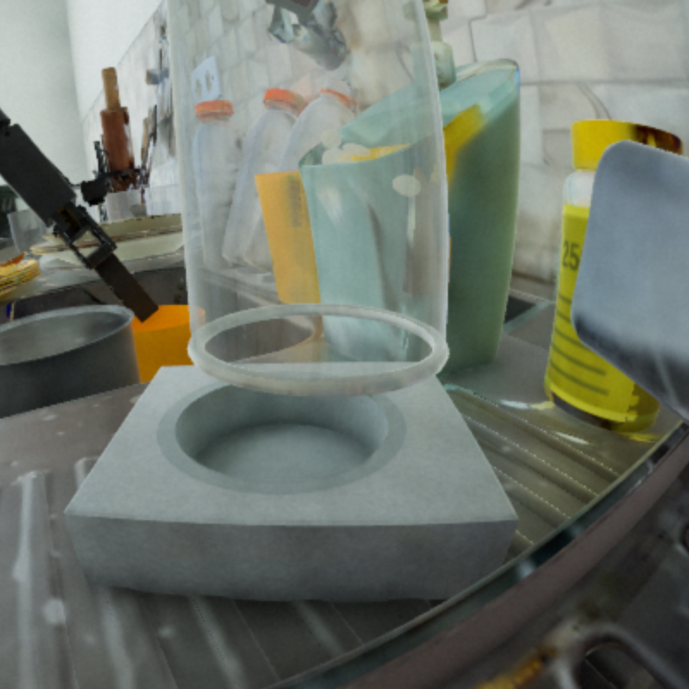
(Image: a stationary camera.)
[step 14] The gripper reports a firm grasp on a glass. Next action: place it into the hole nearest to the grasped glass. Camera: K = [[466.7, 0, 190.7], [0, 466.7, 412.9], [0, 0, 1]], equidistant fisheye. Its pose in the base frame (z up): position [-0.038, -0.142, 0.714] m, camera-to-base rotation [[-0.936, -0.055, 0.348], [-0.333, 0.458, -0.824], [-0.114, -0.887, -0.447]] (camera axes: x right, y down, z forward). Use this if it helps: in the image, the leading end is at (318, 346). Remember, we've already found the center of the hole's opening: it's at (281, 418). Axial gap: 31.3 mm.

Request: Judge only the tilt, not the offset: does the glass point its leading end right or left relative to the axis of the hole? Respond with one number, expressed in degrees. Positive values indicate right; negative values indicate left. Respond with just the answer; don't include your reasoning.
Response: -1
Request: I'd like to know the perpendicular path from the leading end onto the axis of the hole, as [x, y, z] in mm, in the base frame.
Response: [13.5, -21.4, 0.0]
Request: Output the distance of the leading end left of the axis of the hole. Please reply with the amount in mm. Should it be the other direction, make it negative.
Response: -10
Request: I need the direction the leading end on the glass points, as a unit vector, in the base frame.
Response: [0.01, 0.02, -1.00]
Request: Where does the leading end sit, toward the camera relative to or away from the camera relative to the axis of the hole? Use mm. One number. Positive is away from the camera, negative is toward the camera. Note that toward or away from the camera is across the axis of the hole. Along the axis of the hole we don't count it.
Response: -23
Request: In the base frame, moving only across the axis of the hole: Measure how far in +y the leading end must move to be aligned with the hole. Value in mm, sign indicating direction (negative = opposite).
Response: -21
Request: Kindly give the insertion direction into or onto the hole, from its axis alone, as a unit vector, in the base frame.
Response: [0.00, 0.00, -1.00]
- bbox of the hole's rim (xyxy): [174, 376, 387, 481]
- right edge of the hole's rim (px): (386, 417)
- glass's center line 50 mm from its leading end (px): (308, 126)
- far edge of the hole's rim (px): (283, 376)
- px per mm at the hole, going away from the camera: 1.5
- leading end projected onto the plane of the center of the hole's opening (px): (317, 459)
